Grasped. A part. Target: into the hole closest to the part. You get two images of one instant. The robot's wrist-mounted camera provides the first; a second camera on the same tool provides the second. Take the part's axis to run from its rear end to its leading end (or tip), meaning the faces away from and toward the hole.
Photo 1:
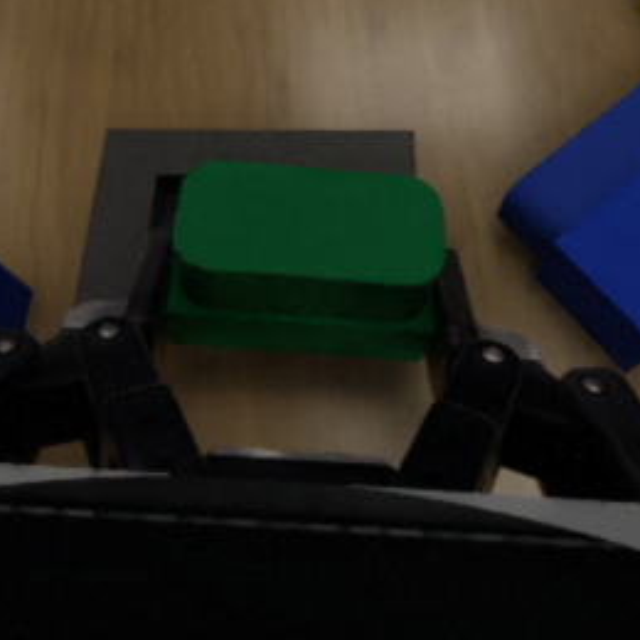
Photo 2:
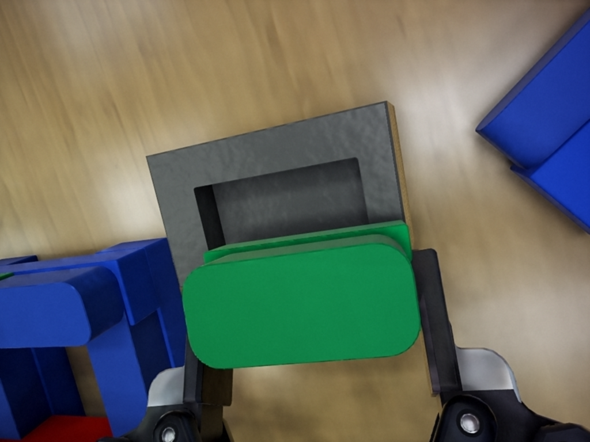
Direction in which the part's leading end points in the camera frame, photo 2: [0.20, -0.07, 0.98]
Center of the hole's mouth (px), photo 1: x=260, y=228
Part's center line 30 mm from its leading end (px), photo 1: x=308, y=240
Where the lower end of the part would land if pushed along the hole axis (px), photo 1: x=301, y=303
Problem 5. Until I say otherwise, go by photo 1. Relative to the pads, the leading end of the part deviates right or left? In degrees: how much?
Left, 1°
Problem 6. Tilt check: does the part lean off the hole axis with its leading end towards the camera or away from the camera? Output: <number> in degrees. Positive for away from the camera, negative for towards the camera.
-5
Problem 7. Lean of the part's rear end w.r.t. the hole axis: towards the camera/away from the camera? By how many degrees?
Away, 5°
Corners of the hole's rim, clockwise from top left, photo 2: x=193, y=187, x=357, y=156, x=373, y=249, x=212, y=267
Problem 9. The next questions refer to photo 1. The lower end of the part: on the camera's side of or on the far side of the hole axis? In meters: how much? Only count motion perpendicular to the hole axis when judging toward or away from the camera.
Camera's side, 0.0243 m
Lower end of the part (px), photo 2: x=316, y=277
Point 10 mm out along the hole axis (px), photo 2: x=268, y=223
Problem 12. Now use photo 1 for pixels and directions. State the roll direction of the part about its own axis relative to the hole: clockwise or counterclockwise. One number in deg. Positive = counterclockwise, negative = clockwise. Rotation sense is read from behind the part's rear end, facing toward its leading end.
0
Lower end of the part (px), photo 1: x=299, y=294
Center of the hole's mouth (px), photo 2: x=278, y=217
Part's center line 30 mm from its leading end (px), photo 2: x=300, y=299
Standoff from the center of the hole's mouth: 0.0083 m
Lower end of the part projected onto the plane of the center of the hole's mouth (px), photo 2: x=322, y=269
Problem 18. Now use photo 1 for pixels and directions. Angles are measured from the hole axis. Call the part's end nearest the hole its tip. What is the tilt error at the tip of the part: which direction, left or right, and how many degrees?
Left, 10°
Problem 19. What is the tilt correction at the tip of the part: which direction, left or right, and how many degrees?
Right, 10°
